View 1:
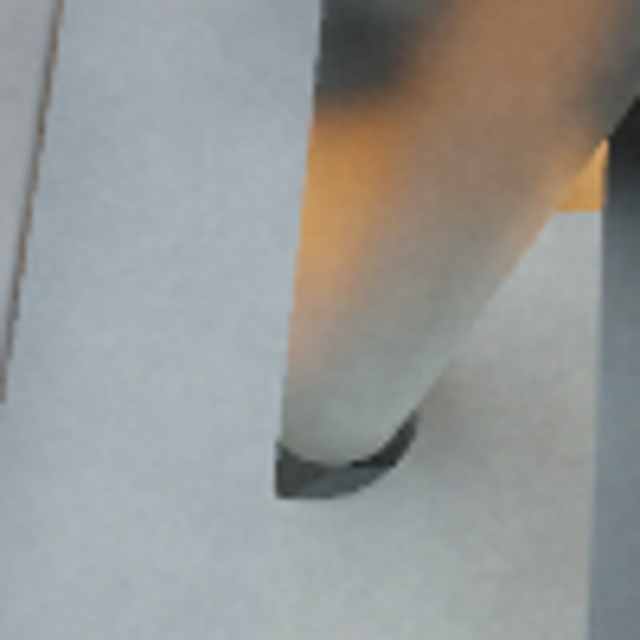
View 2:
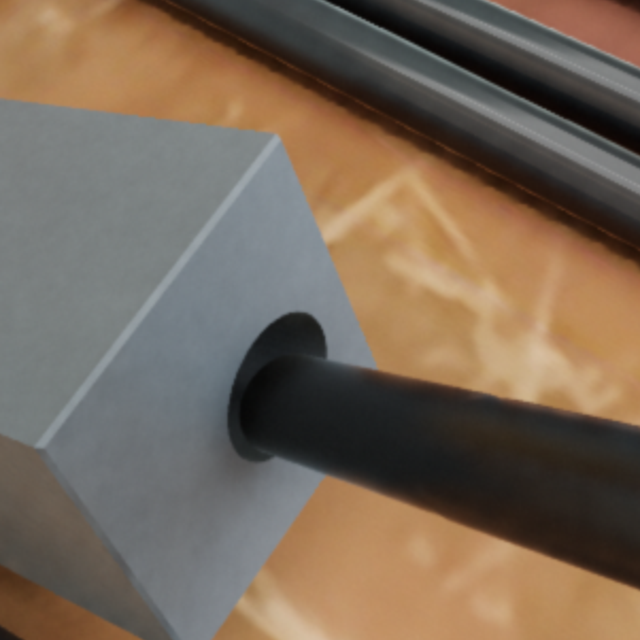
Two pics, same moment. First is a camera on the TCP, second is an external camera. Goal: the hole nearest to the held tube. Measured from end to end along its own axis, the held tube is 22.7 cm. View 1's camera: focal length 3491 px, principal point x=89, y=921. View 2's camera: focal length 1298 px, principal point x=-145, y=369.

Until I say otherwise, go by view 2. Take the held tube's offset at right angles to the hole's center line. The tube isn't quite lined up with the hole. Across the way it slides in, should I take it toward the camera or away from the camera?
away

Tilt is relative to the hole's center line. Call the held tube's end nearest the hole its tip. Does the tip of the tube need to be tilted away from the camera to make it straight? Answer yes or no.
no

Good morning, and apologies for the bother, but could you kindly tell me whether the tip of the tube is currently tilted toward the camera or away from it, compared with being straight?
Away

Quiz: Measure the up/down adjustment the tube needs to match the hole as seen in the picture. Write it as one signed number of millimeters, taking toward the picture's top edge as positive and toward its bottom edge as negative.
+1 mm
